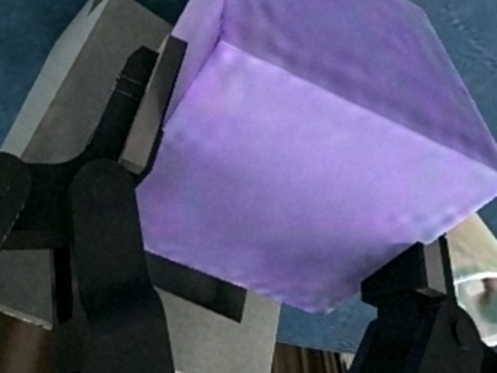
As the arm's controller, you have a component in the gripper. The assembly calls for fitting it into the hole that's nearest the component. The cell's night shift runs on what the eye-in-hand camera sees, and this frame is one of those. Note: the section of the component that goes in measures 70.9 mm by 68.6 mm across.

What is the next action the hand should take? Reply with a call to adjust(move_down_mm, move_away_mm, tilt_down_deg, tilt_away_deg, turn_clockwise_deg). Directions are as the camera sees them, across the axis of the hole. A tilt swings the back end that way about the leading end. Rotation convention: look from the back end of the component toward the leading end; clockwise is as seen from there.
adjust(0.1, 0.7, 24, -1, -1)
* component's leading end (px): [224, 173]
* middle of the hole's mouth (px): [188, 182]
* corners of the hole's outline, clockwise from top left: [143, 57], [276, 139], [240, 324], [59, 244]
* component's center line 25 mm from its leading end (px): [260, 129]
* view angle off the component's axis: 44°
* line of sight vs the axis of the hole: 33°
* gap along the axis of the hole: 23.7 mm
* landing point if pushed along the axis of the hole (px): [187, 182]
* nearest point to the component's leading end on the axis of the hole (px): [226, 173]
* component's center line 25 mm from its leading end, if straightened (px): [272, 162]
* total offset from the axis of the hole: 0.7 mm
